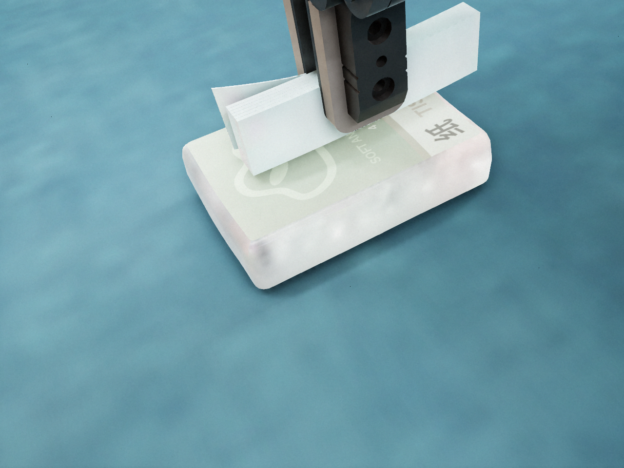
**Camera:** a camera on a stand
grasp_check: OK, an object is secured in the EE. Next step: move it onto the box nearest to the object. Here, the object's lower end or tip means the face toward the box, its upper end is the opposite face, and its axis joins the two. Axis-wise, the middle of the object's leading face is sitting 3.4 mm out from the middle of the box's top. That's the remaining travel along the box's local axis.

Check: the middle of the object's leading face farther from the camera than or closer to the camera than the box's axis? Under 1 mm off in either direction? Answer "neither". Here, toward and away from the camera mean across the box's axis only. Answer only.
farther
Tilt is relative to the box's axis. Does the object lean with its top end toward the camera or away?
toward
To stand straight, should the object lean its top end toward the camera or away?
away
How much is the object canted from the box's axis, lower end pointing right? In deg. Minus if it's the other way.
0
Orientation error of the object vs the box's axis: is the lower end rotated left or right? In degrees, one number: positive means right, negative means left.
0
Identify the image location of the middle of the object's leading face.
(361, 112)
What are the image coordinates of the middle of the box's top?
(328, 136)
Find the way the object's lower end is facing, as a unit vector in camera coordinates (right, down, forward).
[0.15, 0.66, 0.74]
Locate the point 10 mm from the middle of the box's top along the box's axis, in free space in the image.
(324, 107)
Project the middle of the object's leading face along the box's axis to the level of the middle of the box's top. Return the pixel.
(362, 121)
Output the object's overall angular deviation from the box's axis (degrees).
2
